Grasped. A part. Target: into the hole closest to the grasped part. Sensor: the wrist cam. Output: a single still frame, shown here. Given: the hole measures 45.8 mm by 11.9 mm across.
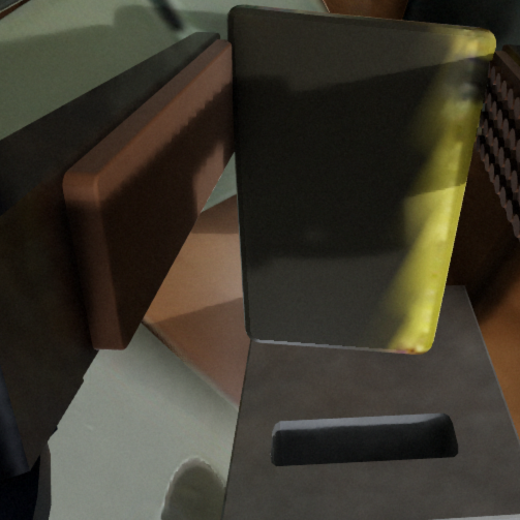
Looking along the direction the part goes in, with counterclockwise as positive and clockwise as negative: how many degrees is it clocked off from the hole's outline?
-4°
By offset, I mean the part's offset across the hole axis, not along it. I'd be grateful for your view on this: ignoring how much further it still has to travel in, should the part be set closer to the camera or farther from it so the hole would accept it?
farther
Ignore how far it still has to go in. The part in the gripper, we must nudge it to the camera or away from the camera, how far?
Away from the camera, 7.7 mm.
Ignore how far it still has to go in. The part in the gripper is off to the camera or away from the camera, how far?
To the camera, 7.7 mm.
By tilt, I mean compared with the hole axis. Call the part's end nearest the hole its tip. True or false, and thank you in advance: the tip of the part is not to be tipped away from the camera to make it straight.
False
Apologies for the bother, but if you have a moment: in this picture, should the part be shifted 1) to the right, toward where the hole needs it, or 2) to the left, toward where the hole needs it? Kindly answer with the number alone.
1
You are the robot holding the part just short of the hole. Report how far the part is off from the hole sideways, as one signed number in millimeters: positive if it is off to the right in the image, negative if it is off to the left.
-5.8 mm
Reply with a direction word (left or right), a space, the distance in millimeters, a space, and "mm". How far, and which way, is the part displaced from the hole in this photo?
left 5.8 mm
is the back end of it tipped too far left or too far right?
right
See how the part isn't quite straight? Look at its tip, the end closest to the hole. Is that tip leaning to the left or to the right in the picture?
Left
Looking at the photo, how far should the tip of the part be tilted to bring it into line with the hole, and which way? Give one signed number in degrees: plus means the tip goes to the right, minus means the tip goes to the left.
4°
